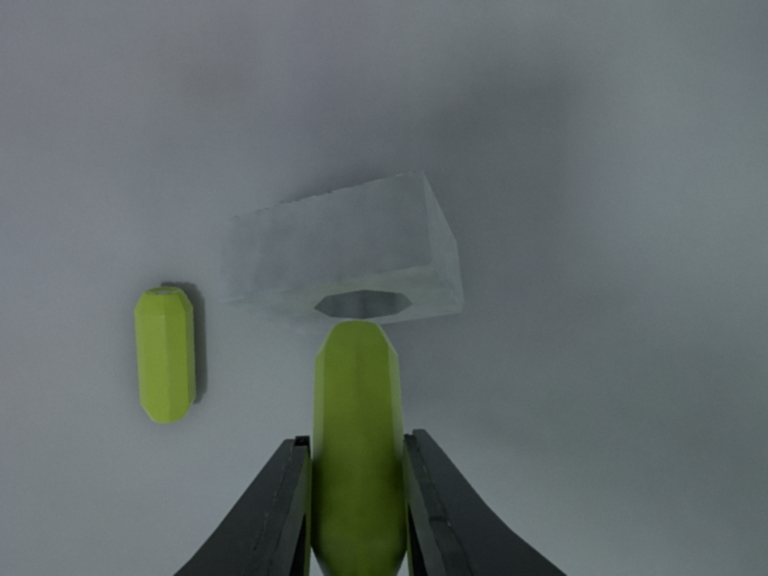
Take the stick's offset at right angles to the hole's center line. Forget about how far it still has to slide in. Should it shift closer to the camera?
Yes

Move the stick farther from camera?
No

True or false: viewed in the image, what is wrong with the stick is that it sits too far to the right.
False

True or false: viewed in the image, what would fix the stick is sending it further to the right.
True

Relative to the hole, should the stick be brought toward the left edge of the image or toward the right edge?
It should be brought toward the right edge.

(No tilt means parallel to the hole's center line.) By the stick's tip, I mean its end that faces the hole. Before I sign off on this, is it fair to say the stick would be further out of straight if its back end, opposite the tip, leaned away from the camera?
No
